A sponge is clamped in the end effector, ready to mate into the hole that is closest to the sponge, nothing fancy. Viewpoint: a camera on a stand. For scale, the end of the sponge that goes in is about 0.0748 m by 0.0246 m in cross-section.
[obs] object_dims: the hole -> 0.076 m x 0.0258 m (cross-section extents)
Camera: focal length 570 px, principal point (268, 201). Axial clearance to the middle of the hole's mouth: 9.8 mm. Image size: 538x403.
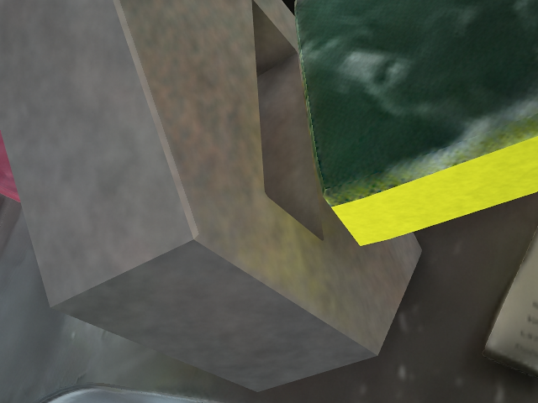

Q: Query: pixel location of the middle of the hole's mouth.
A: (284, 108)
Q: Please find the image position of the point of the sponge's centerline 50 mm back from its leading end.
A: (513, 31)
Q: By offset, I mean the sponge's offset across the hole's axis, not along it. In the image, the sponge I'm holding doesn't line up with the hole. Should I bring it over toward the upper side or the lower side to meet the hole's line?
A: upper
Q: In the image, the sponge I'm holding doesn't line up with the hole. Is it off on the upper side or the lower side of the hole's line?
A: lower
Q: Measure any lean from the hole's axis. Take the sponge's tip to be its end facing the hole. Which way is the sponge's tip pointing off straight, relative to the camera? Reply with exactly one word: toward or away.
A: toward
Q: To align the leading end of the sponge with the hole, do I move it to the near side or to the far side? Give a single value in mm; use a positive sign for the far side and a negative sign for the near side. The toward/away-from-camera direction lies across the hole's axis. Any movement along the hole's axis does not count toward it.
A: +3.4
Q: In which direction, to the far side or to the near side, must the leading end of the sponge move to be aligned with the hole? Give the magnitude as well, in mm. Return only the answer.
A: far side, 3.4 mm
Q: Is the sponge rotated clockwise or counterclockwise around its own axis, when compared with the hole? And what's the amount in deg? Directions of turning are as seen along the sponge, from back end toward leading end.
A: clockwise, 1°
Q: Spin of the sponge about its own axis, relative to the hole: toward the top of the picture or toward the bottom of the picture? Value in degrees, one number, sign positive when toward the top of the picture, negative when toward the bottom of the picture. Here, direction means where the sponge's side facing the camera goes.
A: +1
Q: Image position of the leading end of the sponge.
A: (320, 112)
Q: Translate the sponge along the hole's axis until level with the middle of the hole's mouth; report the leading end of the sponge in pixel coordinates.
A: (290, 129)
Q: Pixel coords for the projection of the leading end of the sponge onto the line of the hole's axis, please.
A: (314, 92)
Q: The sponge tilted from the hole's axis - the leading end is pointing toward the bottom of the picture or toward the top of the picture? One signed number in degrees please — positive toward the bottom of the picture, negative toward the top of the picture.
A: -5
